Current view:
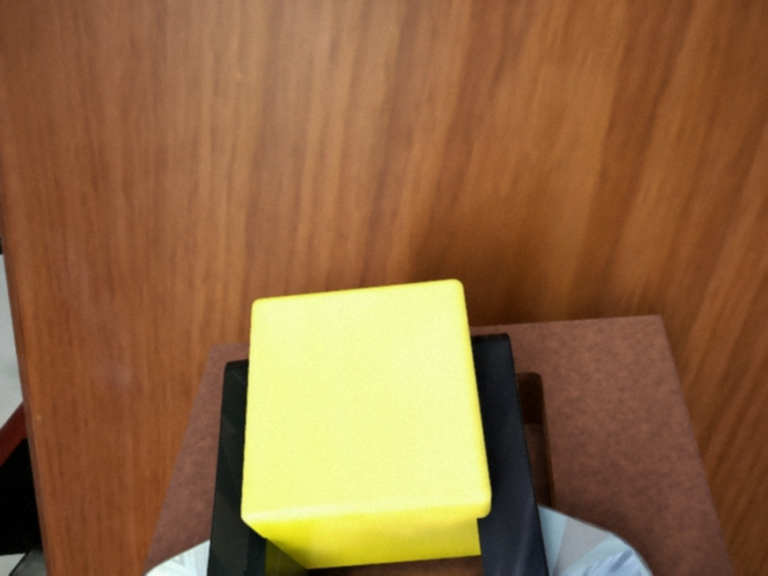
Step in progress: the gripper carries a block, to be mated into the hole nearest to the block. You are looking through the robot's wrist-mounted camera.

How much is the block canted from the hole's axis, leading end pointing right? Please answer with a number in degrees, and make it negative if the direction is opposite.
-1.9
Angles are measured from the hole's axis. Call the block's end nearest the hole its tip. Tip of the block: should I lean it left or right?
Right.
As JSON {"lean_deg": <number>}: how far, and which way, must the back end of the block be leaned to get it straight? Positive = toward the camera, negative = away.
{"lean_deg": -11.2}
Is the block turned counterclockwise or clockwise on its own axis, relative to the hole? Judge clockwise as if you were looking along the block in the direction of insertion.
counterclockwise
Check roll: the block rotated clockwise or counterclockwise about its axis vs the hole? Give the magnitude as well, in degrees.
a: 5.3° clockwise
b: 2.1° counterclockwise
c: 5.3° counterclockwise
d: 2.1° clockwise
c
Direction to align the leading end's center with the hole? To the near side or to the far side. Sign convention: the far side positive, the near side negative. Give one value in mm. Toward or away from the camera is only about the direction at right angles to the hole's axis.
0.4
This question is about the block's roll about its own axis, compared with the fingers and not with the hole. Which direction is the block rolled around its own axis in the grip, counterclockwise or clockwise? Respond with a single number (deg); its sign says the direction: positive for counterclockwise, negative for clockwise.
0.5
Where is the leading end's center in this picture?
(387, 463)
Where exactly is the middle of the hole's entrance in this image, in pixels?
(452, 457)
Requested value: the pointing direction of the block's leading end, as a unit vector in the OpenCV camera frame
[0.11, 0.54, 0.83]
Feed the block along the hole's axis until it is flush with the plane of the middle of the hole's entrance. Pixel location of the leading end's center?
(393, 478)
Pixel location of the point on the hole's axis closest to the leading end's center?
(448, 442)
